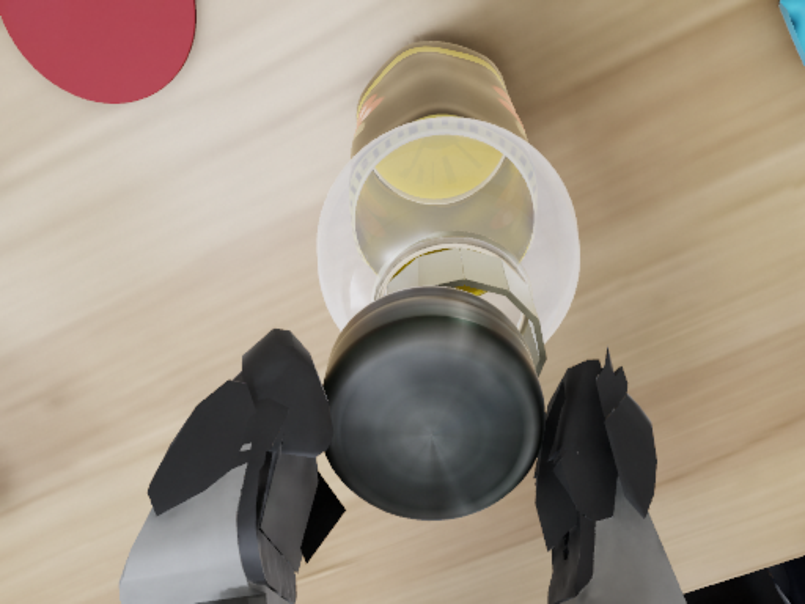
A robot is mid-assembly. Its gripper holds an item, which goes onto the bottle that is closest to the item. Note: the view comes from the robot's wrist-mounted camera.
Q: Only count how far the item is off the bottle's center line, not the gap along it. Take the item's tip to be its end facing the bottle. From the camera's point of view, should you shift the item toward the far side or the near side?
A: The near side

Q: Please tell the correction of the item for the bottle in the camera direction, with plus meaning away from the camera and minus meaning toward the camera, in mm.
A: -1.7 mm

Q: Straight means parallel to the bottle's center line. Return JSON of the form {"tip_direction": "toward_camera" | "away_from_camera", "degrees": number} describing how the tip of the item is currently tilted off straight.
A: {"tip_direction": "away_from_camera", "degrees": 6}
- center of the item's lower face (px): (429, 381)
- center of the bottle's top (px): (459, 356)
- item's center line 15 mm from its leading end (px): (431, 420)
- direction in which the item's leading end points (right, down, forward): [0.02, -0.36, 0.93]
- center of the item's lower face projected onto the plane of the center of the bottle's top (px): (429, 365)
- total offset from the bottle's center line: 6.7 mm
